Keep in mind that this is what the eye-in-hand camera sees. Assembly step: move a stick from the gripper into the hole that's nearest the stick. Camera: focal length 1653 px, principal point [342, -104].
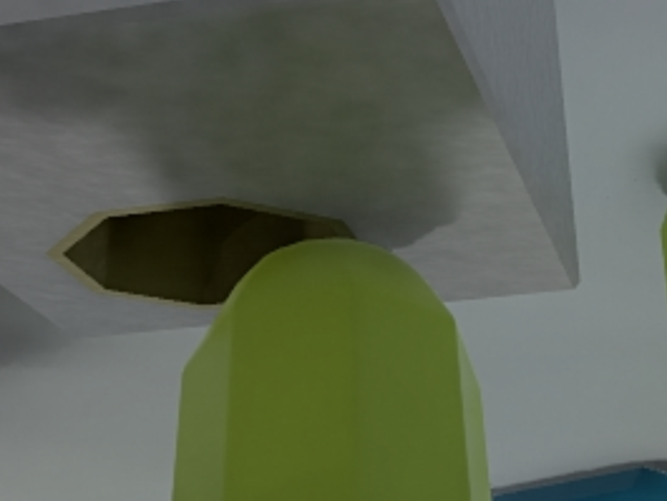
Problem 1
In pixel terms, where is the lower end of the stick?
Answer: [331, 298]
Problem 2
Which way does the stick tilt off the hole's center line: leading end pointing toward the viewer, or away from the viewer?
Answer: away
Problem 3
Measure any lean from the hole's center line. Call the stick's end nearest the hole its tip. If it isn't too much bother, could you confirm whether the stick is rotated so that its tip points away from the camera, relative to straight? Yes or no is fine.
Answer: Yes
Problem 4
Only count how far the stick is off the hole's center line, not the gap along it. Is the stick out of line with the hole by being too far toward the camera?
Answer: Yes
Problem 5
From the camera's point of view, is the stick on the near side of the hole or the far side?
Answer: The near side.
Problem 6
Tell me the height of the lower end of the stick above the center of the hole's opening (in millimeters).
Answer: 4.2 mm
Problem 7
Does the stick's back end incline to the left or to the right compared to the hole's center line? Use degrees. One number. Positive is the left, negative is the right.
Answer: 1
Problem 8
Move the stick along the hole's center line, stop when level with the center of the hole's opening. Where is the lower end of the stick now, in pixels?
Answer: [331, 240]
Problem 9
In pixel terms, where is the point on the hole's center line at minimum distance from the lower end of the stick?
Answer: [210, 315]
